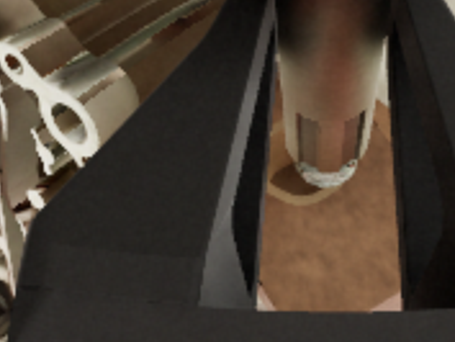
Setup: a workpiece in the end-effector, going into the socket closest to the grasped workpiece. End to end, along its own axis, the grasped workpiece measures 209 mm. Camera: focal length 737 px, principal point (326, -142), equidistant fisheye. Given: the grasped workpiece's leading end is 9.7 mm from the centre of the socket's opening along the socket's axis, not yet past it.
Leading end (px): (325, 159)
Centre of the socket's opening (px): (301, 159)
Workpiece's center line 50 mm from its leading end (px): (329, 71)
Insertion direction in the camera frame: [-0.01, 0.70, 0.71]
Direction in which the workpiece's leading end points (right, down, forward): [-0.02, 0.71, 0.70]
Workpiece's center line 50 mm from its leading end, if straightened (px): (328, 73)
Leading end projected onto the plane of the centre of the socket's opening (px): (325, 171)
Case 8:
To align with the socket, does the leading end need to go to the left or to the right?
Left
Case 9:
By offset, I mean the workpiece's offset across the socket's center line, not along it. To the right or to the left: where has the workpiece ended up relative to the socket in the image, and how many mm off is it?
To the right, 7 mm
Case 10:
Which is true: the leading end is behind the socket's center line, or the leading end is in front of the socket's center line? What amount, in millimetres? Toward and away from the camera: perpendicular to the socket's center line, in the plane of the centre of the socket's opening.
In front, 4 mm
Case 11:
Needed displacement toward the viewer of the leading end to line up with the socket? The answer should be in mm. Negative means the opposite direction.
-4
